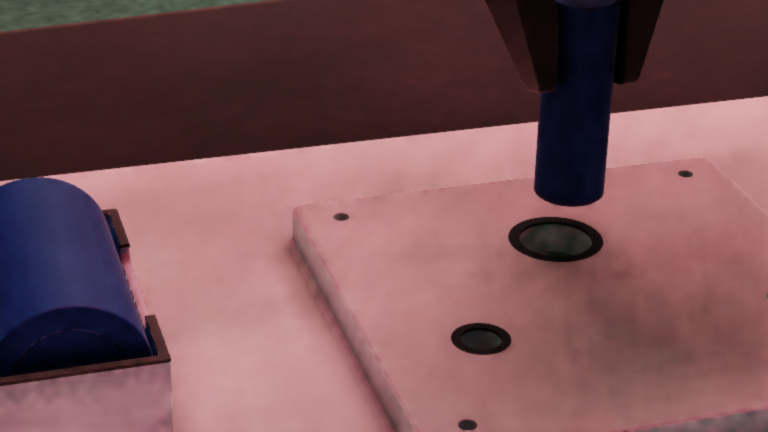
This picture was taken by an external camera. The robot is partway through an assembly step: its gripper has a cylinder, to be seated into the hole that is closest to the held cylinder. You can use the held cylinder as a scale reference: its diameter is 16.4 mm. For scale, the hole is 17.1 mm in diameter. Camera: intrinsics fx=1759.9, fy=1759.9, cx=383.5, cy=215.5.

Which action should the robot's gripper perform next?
Shift the cylinder 2.2 mm left and 8.0 mm to the near side. Then push it straight in.
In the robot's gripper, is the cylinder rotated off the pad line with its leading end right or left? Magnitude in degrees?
0 degrees
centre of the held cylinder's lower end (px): (568, 192)
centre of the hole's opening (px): (555, 238)
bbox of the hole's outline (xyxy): [519, 221, 592, 256]
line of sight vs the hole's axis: 62 degrees
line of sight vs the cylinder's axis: 64 degrees
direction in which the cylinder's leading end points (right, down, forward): [-0.02, 0.89, 0.45]
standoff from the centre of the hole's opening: 8.5 mm
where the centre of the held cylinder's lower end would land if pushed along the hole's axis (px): (566, 223)
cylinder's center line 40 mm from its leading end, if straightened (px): (580, 34)
